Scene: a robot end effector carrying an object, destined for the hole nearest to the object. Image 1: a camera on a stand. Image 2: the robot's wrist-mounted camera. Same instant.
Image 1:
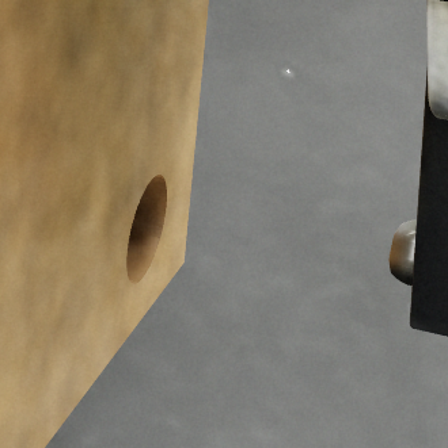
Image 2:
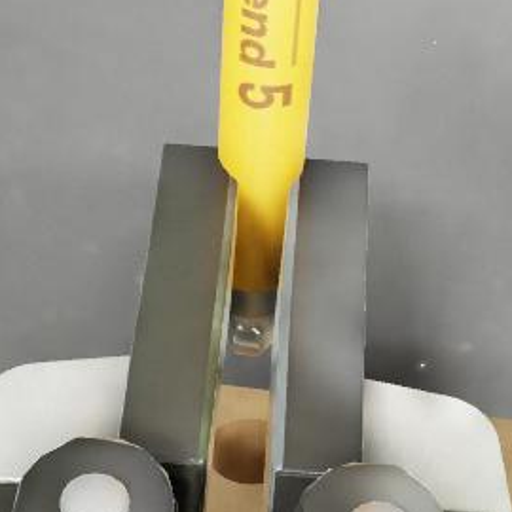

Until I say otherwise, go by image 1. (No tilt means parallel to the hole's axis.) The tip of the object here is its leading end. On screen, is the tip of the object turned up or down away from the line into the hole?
down
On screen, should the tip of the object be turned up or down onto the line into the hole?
up
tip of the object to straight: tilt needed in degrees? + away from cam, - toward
-2°
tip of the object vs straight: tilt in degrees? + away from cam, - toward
+2°
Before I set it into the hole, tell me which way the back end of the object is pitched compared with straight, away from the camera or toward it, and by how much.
Toward the camera by 2°
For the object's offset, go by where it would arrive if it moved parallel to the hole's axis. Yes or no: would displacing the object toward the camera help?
No
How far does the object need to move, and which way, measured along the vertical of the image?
3.5 mm toward the bottom
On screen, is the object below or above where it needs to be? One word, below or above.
above
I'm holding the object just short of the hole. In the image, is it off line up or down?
up
